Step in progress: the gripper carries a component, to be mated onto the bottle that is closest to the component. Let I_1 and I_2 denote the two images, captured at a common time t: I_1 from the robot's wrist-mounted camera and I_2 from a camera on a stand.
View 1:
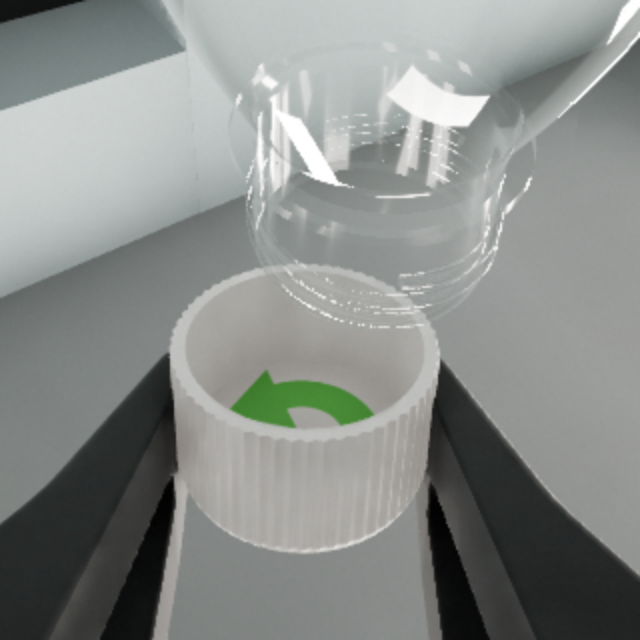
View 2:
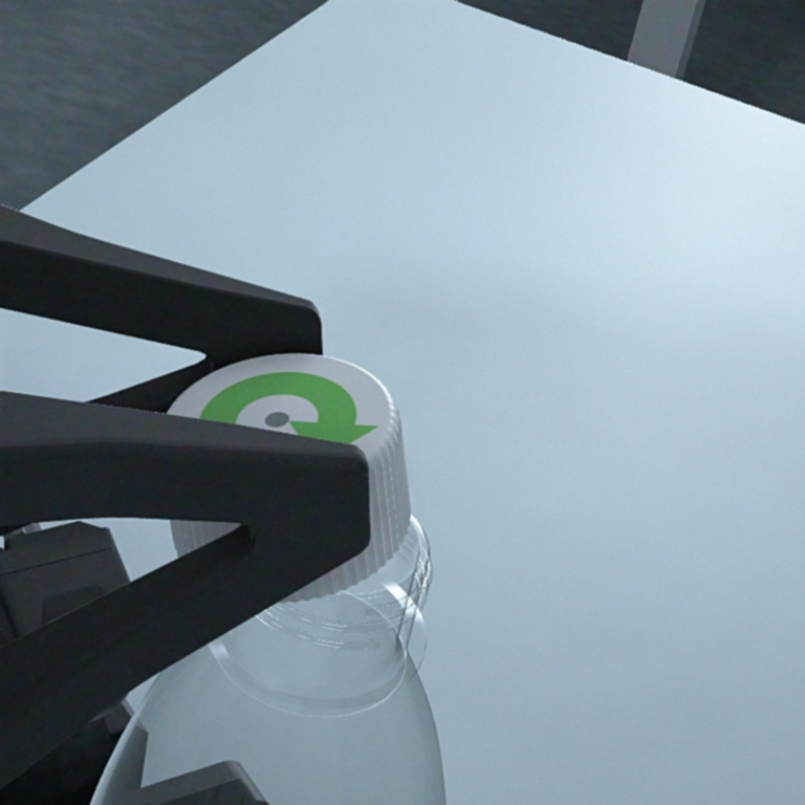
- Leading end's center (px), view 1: (305, 339)
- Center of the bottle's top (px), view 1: (369, 238)
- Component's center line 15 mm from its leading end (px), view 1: (302, 437)
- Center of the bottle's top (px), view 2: (333, 534)
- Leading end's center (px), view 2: (292, 521)
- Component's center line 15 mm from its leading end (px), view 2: (279, 432)
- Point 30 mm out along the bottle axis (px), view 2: (372, 356)
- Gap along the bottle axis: 8.4 mm
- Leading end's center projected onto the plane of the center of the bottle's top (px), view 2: (282, 569)
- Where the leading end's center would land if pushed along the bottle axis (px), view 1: (306, 293)
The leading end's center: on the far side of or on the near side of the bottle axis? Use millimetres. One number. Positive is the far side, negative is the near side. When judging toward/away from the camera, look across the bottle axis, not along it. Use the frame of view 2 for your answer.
-9.6
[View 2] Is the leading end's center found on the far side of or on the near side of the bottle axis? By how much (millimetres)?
Near side, 9.6 mm
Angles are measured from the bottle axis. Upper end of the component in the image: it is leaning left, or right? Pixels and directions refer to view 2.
left
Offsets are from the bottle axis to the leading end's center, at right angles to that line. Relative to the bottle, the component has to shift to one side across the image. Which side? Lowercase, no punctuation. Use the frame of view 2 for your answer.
right
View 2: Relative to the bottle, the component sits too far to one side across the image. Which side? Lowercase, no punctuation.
left
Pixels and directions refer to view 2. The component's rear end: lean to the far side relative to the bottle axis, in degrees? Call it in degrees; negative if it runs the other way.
-4
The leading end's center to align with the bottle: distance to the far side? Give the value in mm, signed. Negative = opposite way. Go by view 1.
9.0
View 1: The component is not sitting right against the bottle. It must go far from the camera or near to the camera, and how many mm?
Far from the camera, by 9.0 mm.
